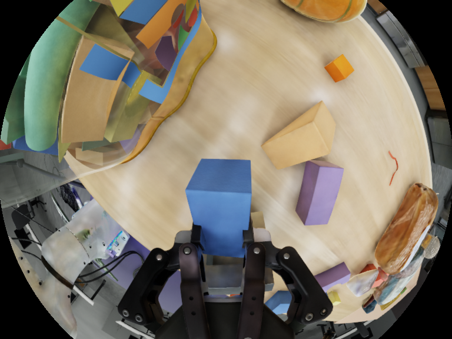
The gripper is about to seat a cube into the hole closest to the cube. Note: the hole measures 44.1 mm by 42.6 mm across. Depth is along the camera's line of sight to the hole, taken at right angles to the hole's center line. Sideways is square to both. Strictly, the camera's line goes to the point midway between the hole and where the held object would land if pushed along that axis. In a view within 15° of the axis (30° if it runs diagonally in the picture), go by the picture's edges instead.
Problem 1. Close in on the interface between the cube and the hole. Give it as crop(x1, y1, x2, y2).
crop(160, 160, 300, 300)
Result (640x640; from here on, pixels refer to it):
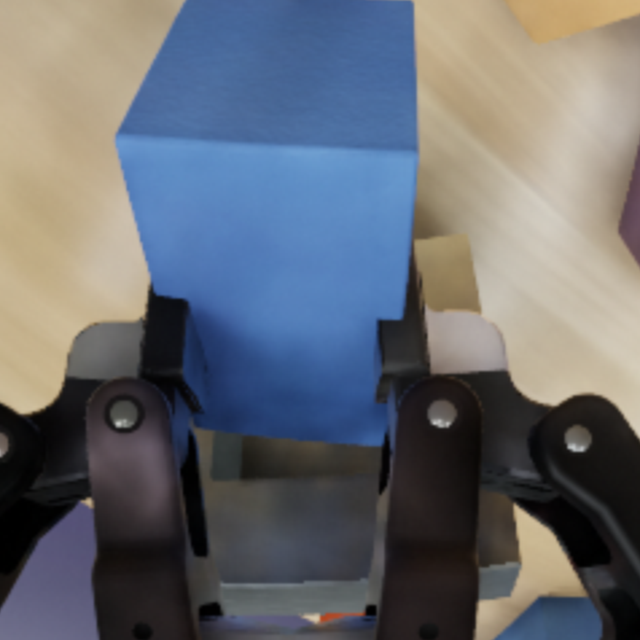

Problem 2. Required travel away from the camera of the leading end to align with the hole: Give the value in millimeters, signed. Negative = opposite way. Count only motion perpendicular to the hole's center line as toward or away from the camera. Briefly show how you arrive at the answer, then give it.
Leading end at (299, 360), hole at (306, 390)
Gap along the axis ≈ 17.5 mm
Pushed straight in, it lands at (315, 395)
Its miss has a component of 8.5 px closer to the camera
Scale that way ≈ 3.76 px/mm
Offset = 8.5 / 3.76 = 2.3 mm
Answer: 2.3

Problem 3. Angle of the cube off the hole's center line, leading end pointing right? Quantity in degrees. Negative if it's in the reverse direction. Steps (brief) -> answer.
Leading end at (299, 360)
50 mm back along its center line: (288, 189)
If it were straight, that would be at (237, 210)
The difference has a component of 55.5 px right
At about 6.32 px/mm, that's 55.5 / 6.32 = 8.8 mm
Its rear end leans asin(8.8 / 50) = 10° that way, so its leading end points left
Answer: -10

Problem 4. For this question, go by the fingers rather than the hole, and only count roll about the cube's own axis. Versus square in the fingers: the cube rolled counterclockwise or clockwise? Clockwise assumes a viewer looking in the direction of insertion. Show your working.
Across its leading end, its midline runs from (212, 352) to (389, 366)
Square in the fingers, that would run from (211, 361) to (389, 357)
So it's rolled about 7° clockwise
Answer: Clockwise

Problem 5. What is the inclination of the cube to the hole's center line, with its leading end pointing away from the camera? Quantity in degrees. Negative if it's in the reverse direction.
-1

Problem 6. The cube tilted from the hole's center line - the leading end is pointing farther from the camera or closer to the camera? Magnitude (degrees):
1° closer

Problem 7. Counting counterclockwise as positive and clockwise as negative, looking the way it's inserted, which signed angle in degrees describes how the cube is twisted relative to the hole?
-6°

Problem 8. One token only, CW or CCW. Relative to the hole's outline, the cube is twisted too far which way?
CW

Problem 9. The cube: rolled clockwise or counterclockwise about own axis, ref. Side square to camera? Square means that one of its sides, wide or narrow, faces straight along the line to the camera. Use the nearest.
Clockwise
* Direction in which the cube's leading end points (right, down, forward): [0.04, 0.85, 0.52]
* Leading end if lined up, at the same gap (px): (290, 354)
